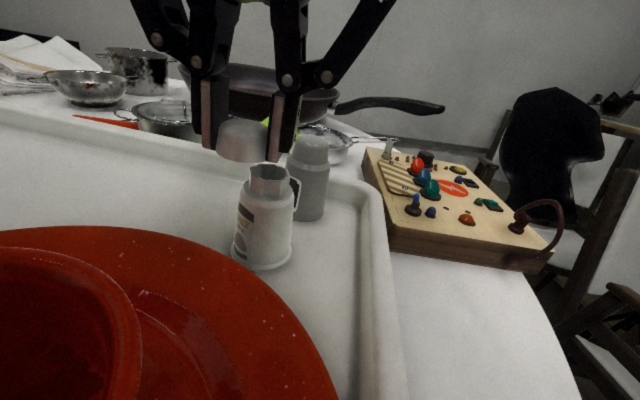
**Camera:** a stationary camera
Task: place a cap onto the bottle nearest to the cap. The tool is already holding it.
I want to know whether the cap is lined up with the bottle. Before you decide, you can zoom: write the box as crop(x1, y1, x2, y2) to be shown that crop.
crop(130, 80, 300, 250)
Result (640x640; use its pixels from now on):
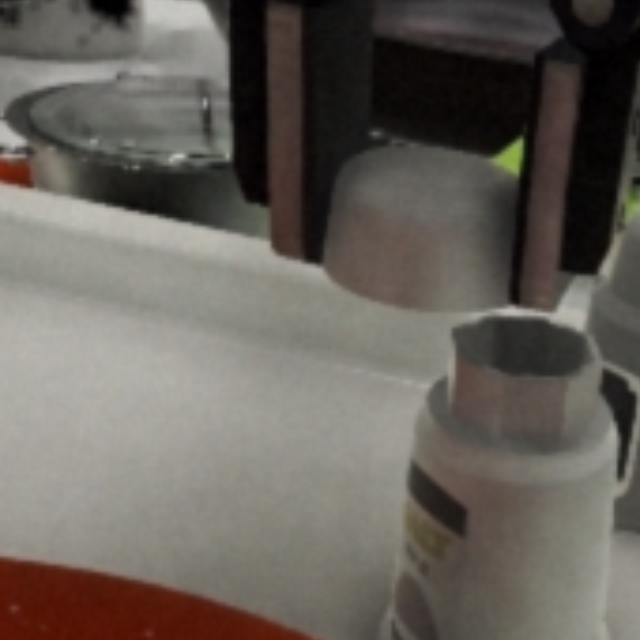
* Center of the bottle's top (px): [527, 345]
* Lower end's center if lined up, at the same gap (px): [536, 267]
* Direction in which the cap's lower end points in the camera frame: [-0.19, 0.86, 0.48]
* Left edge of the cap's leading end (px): [323, 257]
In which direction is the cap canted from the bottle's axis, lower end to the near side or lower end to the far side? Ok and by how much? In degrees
Near side, 1°
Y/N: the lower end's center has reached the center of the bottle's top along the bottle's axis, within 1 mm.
No
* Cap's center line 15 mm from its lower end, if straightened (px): [437, 176]
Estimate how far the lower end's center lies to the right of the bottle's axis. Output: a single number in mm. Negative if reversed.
-16.1
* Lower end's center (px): [432, 270]
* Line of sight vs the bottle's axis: 64°
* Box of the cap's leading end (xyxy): [322, 234, 536, 313]
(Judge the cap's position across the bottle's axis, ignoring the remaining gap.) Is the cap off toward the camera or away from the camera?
toward the camera
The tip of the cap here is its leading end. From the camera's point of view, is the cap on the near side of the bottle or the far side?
The near side.
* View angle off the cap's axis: 69°
